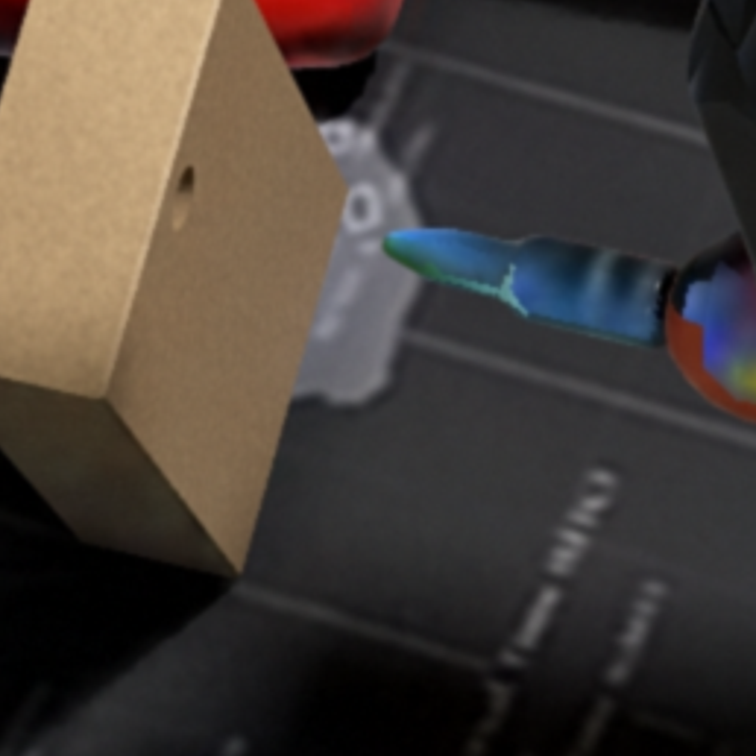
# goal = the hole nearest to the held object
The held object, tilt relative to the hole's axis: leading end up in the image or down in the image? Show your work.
Leading end at (383, 243)
30 mm back along its center line: (683, 295)
If it were straight, that would be at (688, 311)
The difference has a component of 15.2 px up in the image
At about 10.69 px/mm, that's 15.2 / 10.69 = 1.4 mm
Its rear end leans asin(1.4 / 30) = 3° that way, so its leading end points down in the image
Final answer: down

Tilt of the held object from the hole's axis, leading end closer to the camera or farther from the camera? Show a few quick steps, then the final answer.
If it were straight, the held object would be seen about 78° from end-on
It's seen about 71° from end-on
Its rear end leans 78 - 71 = 7° closer to the camera, so its leading end points farther from the camera
Final answer: farther

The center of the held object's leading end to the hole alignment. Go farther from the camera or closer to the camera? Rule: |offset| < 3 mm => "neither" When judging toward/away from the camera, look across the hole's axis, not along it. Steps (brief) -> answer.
Leading end at (383, 243), hole at (183, 198)
Gap along the axis ≈ 20.3 mm
Pushed straight in, it lands at (182, 198)
Its miss has a component of 0.9 px closer to the camera
Scale that way ≈ 2.56 px/mm
Offset = 0.9 / 2.56 = 0.4 mm
Final answer: neither

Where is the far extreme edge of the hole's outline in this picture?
(191, 200)

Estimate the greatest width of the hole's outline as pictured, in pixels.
67 px

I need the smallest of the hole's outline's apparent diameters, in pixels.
16 px

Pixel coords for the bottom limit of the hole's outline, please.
(175, 231)

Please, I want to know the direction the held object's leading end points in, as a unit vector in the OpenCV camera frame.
[-0.93, -0.15, 0.33]
